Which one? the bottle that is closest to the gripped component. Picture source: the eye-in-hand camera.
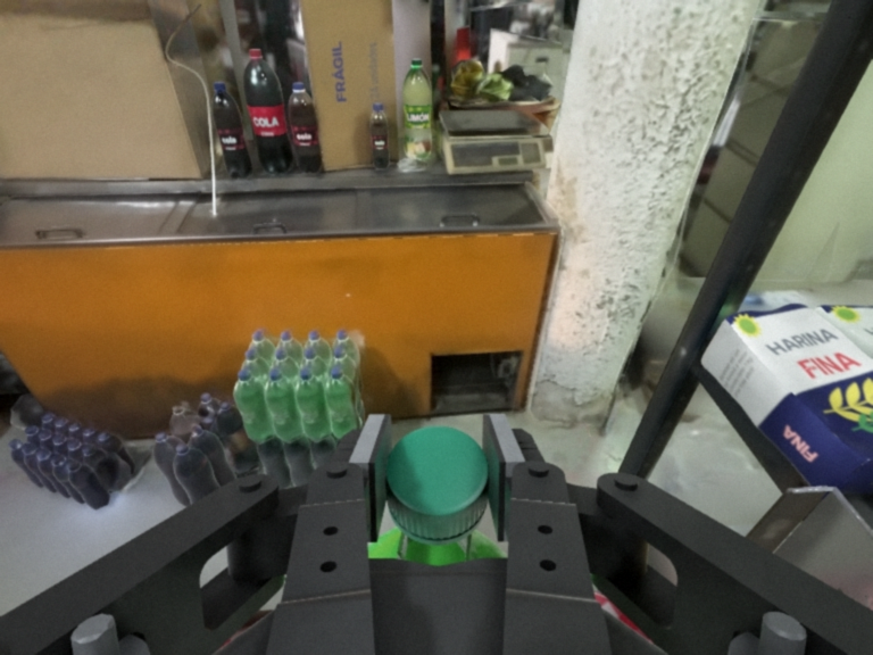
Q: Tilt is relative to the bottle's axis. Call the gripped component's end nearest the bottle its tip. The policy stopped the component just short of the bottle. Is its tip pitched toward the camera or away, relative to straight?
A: Its tip is pitched away from the camera.
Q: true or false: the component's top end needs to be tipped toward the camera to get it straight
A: false
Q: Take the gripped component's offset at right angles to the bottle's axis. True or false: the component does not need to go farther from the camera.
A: True
